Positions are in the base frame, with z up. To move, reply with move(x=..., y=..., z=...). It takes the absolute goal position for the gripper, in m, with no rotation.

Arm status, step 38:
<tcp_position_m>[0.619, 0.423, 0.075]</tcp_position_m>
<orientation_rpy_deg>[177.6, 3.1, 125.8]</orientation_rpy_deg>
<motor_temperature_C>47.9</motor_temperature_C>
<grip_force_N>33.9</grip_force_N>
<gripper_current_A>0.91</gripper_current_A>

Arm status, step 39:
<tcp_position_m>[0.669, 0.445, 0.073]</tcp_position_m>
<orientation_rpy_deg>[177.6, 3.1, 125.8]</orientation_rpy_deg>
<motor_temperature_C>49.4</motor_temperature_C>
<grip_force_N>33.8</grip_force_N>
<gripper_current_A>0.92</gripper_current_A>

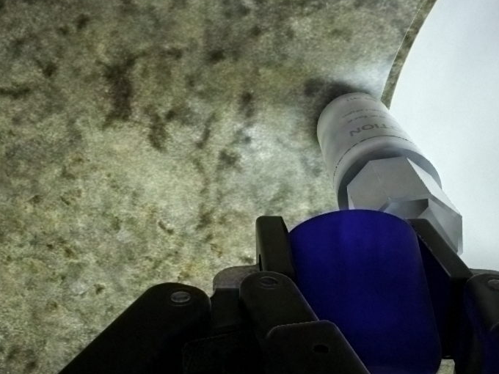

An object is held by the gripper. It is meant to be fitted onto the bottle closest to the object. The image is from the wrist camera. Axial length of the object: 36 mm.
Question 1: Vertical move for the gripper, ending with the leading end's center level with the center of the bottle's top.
move(x=0.669, y=0.445, z=0.058)
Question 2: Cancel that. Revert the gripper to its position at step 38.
move(x=0.619, y=0.423, z=0.075)
